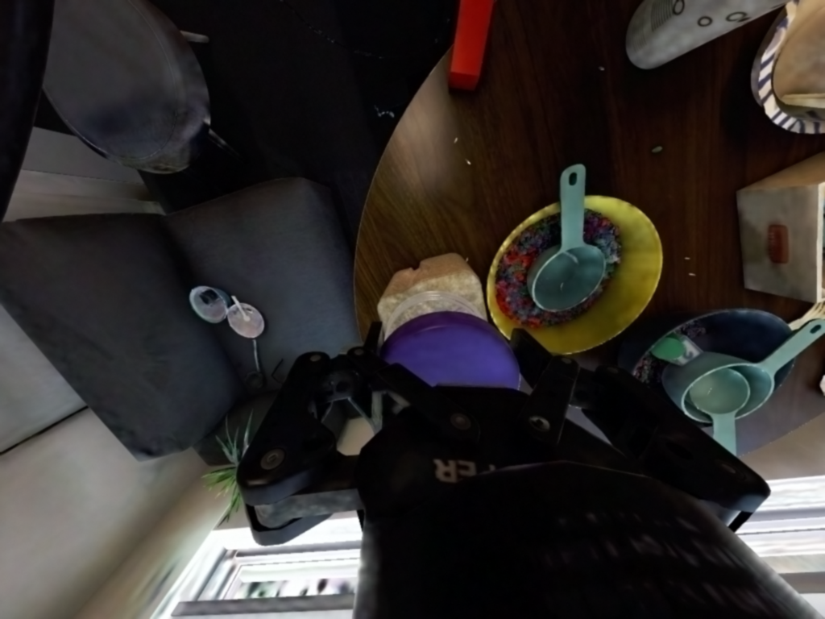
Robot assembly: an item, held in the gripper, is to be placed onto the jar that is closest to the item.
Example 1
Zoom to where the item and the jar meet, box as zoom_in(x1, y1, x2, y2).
zoom_in(290, 210, 550, 470)
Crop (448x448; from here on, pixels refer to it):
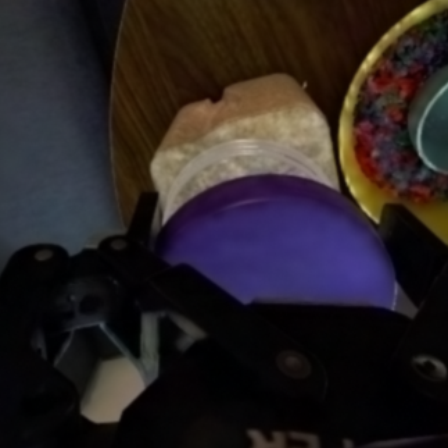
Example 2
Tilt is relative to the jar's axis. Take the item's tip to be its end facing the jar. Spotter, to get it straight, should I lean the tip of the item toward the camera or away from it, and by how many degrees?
Away from the camera, 5°
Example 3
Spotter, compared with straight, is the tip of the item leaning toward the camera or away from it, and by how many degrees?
Toward the camera, 5°
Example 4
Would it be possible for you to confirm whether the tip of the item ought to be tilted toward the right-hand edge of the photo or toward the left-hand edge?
It ought to be tilted toward the right-hand edge.
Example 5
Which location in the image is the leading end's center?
[264, 280]
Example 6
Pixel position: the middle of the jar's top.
[251, 238]
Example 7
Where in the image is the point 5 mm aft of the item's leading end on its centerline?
[265, 289]
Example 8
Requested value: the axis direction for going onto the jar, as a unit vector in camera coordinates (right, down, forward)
[0.06, -0.36, 0.93]
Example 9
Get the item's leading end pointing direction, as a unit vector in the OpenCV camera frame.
[-0.01, -0.44, 0.90]
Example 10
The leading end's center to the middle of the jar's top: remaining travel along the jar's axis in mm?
35.8 mm
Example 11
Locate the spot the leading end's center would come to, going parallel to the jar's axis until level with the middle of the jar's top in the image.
[259, 235]
